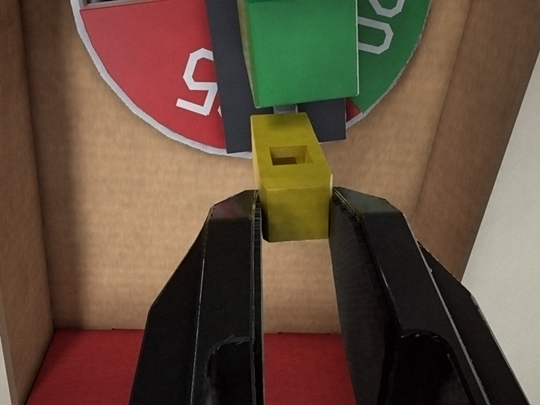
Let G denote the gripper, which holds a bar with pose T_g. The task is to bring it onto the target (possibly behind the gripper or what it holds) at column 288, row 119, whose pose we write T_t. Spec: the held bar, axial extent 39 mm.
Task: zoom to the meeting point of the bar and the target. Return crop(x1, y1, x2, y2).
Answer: crop(190, 60, 320, 190)
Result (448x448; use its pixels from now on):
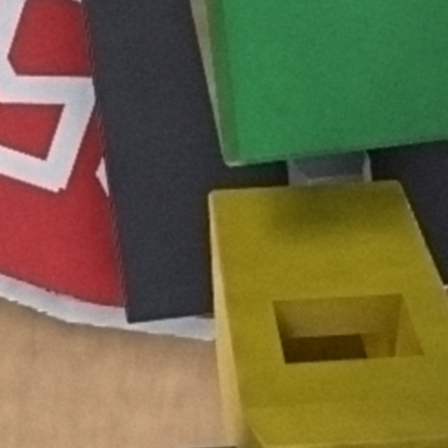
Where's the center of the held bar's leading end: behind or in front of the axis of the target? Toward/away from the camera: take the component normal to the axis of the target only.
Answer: In front
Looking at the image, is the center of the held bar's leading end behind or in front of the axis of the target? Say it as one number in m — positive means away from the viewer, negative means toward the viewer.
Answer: -0.004
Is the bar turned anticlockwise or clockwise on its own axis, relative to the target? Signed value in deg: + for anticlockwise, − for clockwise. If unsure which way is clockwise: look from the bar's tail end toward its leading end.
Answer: -3
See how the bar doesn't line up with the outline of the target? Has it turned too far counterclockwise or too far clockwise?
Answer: clockwise
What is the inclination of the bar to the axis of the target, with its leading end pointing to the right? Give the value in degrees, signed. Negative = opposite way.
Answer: 1
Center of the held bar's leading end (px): x=306, y=273
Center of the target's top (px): x=337, y=203
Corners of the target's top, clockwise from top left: x=302, y=175, x=368, y=167, x=373, y=231, x=307, y=239
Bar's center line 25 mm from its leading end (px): x=345, y=425
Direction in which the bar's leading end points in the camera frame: [-0.08, -0.48, 0.87]
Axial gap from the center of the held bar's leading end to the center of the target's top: 0.023 m
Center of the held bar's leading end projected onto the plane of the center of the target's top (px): x=278, y=175
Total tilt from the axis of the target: 1°
